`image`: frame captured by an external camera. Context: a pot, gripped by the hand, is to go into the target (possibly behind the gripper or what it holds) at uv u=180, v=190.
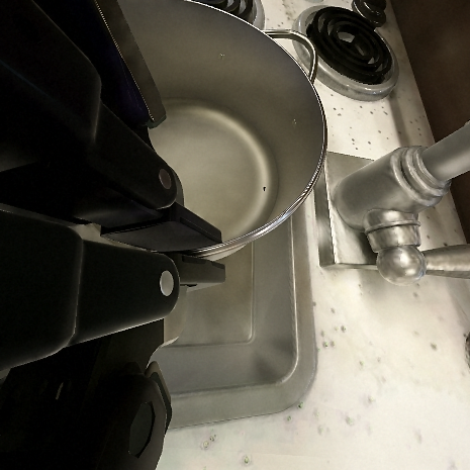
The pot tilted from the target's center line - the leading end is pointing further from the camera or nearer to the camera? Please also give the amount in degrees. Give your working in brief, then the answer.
If it were straight, the pot would be seen about 28° from end-on
It's seen about 30° from end-on
Its back end leans 30 - 28 = 2° further from the camera, so its leading end points nearer to the camera
So: nearer, 2°
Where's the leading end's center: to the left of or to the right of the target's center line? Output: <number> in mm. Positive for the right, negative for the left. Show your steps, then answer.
Leading end at (188, 174), target at (180, 190)
Gap along the axis ≈ 10.0 mm
Pushed straight in, it lands at (188, 181)
Its miss has a component of 8.5 px to the right
Scale that way ≈ 1.56 px/mm
Offset = 8.5 / 1.56 = 5.4 mm
So: 5.4
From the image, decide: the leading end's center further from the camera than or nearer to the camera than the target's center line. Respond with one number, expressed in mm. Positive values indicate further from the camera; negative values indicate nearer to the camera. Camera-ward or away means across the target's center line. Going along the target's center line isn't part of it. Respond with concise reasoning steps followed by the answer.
Leading end at (188, 174), target at (180, 190)
Gap along the axis ≈ 10.0 mm
Pushed straight in, it lands at (188, 181)
Its miss has a component of 9.3 px further from the camera
Scale that way ≈ 1.35 px/mm
Offset = 9.3 / 1.35 = 6.9 mm
So: 6.9
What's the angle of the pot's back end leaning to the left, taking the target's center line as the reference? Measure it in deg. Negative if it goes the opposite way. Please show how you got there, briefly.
Leading end at (188, 174)
50 mm back along its center line: (180, 117)
If it were straight, that would be at (188, 121)
The difference has a component of 7.9 px to the left
At about 2.38 px/mm, that's 7.9 / 2.38 = 3.3 mm
Its back end leans asin(3.3 / 50) = 4° that way, so its leading end points to the right
So: 4
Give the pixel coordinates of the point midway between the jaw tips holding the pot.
(197, 260)
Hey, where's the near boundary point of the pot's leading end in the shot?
(191, 255)
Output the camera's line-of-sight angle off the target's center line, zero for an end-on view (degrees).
24°
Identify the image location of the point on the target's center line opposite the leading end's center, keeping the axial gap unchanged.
(179, 184)
